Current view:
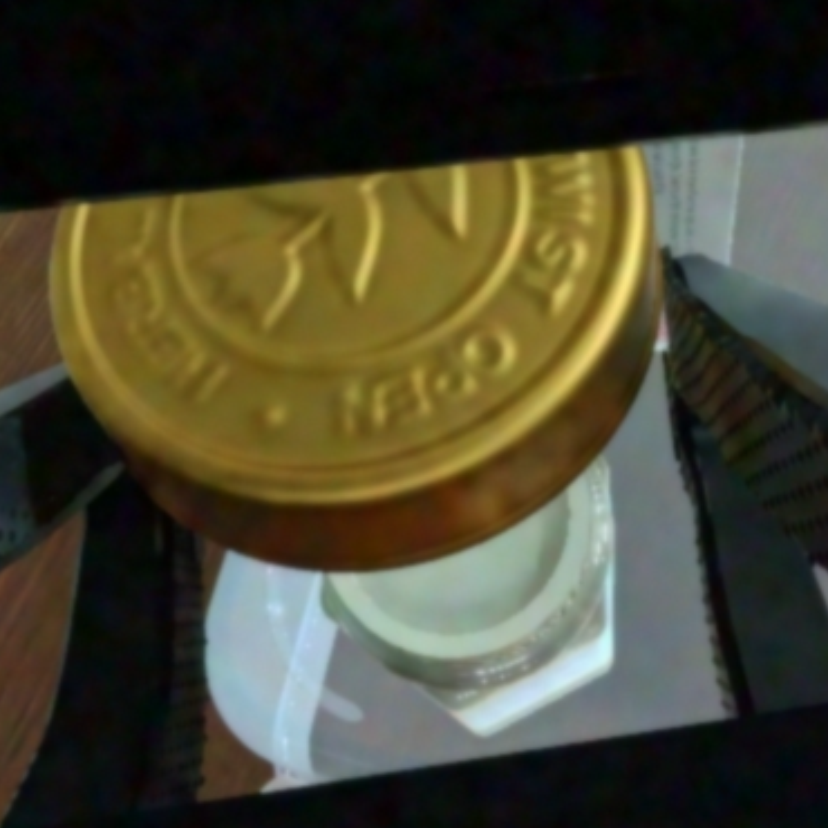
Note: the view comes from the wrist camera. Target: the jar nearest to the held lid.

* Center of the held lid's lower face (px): [369, 282]
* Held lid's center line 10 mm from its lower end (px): [341, 203]
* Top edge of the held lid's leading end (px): [377, 63]
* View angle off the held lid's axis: 32 degrees
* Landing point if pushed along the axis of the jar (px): [497, 554]
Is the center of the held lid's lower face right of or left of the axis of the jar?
Right
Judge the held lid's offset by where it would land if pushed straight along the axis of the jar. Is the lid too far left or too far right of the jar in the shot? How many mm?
Right, 6 mm
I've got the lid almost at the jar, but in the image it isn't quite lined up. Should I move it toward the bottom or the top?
top
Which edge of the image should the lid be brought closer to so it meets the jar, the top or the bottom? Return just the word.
top
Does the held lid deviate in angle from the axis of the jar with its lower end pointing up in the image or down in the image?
Down
